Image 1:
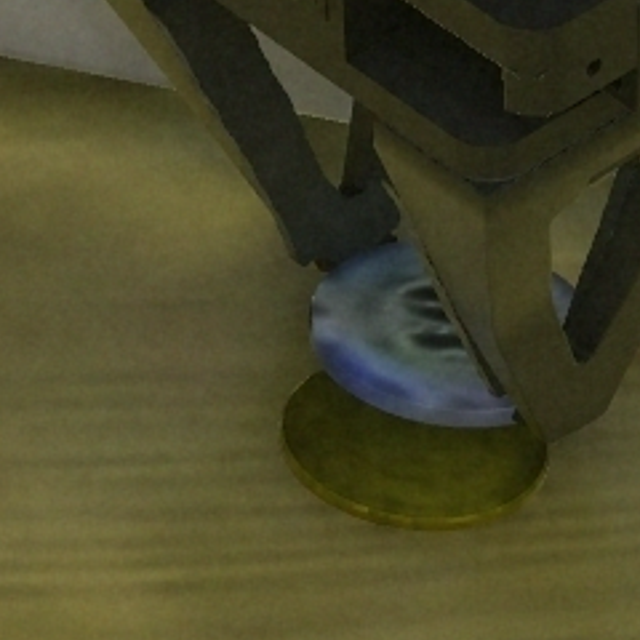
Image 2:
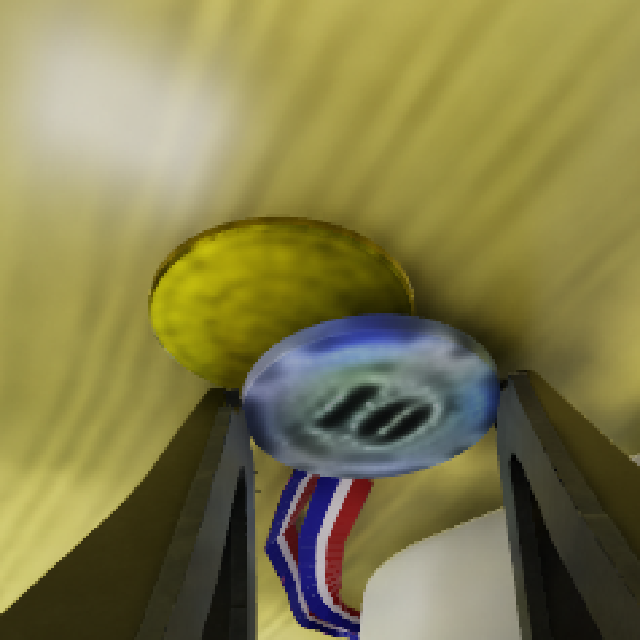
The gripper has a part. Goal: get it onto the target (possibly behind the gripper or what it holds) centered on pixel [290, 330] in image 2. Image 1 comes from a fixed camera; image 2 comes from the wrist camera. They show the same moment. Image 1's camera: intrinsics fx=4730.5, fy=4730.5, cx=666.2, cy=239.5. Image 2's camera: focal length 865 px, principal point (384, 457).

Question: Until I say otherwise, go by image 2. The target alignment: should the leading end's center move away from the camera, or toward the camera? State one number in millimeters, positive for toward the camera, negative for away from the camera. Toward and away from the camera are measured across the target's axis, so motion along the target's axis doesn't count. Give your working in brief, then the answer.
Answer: Image 2: leading end at (371, 397), target at (290, 330)
Image 1: leading end at (452, 340), target at (419, 428)
Let g be the gap along the axis, d the offset away from image 2's camera, and s the offset to the right in image 2
s ≈ 11.6 mm
In image 2 it looks 10.3 mm out along the axis: 0.78 g + 0.63 d - 0.04 s = 10.3
In image 1 it looks 2.6 mm across the axis (right is positive): 0.7 d - 0.71 s = 2.6
Solving: g = 1.3 mm, d = 15.5 mm
=> 15.5
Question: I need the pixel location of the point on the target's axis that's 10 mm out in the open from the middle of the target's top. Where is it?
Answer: (290, 388)
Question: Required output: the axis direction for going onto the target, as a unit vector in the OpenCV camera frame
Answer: [-0.06, -0.86, 0.50]
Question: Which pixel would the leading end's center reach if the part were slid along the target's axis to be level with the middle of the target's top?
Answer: (371, 390)
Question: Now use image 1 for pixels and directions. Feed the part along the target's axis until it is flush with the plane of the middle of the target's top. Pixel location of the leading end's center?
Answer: (451, 348)
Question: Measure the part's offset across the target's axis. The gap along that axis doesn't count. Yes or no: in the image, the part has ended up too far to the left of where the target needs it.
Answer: No
